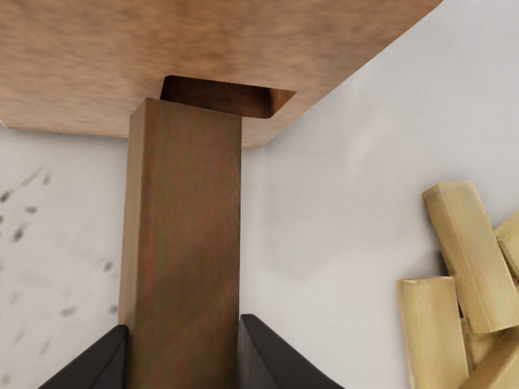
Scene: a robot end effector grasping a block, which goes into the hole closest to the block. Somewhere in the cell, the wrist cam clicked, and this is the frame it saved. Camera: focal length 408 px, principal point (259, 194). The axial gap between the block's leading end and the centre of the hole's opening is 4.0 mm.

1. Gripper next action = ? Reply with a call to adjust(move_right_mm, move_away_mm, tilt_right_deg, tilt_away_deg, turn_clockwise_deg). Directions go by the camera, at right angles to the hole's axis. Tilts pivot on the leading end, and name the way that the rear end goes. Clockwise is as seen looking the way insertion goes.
adjust(8.7, -0.1, 0, 0, -14)
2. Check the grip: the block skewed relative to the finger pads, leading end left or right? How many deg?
Left, 1°
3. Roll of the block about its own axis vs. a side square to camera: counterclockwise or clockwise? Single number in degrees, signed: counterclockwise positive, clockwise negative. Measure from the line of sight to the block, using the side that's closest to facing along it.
-22
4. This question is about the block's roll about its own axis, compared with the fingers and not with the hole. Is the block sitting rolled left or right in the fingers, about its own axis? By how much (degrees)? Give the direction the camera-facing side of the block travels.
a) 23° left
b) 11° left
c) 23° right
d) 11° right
c
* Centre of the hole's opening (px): (224, 100)
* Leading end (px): (186, 115)
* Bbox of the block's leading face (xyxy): [128, 95, 243, 130]
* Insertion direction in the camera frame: [-0.01, -0.99, 0.16]
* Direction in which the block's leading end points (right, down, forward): [-0.01, -0.99, 0.16]
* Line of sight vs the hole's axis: 68°
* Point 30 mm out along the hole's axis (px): (224, 229)
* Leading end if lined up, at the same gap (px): (224, 116)
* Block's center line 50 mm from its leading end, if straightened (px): (182, 345)
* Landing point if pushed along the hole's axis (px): (186, 98)
